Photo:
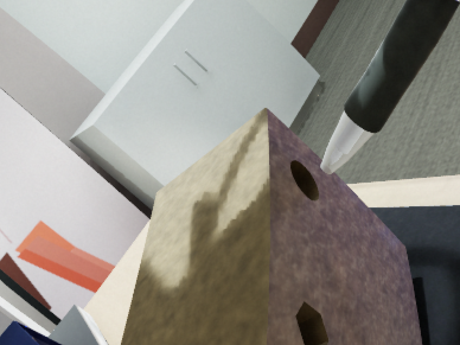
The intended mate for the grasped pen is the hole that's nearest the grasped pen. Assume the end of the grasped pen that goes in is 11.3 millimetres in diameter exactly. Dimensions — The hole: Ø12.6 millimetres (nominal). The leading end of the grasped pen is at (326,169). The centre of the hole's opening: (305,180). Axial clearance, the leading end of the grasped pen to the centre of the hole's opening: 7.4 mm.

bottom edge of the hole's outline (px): (317,200)
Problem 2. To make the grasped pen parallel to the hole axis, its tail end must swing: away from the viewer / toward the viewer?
away
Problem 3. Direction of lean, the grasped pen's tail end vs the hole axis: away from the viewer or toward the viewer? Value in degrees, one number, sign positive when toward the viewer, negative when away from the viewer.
7
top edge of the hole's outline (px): (292,160)
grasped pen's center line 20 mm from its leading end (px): (366,110)
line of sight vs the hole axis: 68°
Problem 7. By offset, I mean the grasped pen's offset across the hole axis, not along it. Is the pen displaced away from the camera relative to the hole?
No
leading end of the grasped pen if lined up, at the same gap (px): (326,166)
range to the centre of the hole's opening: 14.4 cm
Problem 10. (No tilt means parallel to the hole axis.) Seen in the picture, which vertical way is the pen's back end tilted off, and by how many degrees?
Up, 19°
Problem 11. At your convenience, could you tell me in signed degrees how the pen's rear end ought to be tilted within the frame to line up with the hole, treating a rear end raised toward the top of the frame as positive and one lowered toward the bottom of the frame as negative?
-19°
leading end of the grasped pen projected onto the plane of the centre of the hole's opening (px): (304,183)
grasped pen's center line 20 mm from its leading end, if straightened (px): (386,128)
